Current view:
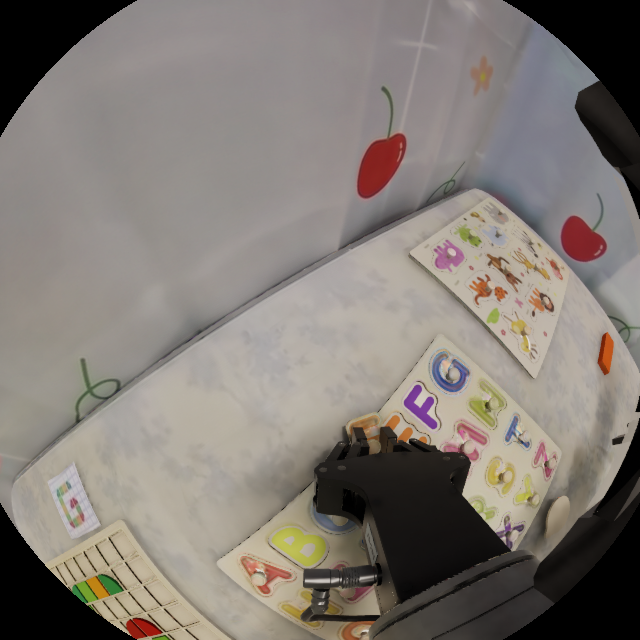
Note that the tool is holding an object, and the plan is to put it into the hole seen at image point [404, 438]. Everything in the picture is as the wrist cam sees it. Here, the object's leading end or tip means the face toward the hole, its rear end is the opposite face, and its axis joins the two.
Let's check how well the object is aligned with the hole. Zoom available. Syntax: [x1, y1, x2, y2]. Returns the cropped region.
[250, 330, 450, 530]
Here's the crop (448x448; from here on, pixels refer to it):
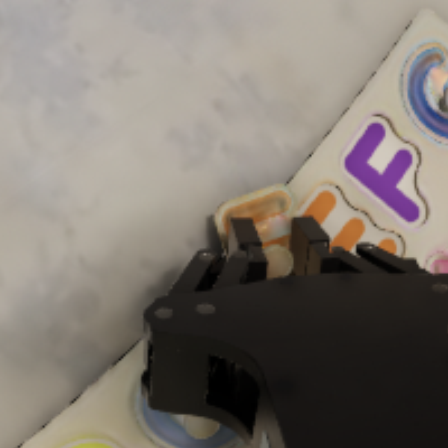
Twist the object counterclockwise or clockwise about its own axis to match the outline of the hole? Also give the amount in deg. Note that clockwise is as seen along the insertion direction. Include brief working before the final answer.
Across its leading end, its midline runs from [249, 192] to [291, 308]
Matched to the hole, that would run from [221, 211] to [318, 288]
So it's rolled about 30° clockwise
Answer: counterclockwise, 30°
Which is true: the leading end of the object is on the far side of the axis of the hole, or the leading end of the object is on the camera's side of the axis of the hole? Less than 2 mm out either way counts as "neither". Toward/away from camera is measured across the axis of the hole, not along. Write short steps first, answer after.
Leading end at [270, 251], hole at [346, 242]
Gap along the axis ≈ 6.2 mm
Pushed straight in, it lands at [266, 251]
Its miss has a component of 80.5 px towards the camera
Scale that way ≈ 2.59 px/mm
Offset = 80.5 / 2.59 = 31.1 mm
Answer: camera's side
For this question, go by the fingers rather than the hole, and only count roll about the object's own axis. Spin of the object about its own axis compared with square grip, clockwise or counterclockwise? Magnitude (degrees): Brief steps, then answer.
Across its leading end, its midline runs from [249, 192] to [291, 308]
Square in the fingers, that would run from [270, 188] to [269, 313]
So it's rolled about 20° counterclockwise
Answer: counterclockwise, 20°
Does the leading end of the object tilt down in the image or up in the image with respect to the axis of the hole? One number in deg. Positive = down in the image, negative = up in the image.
-5
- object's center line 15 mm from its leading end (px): [281, 254]
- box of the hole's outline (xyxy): [274, 174, 412, 309]
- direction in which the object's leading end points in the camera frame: [-0.03, 0.40, 0.92]
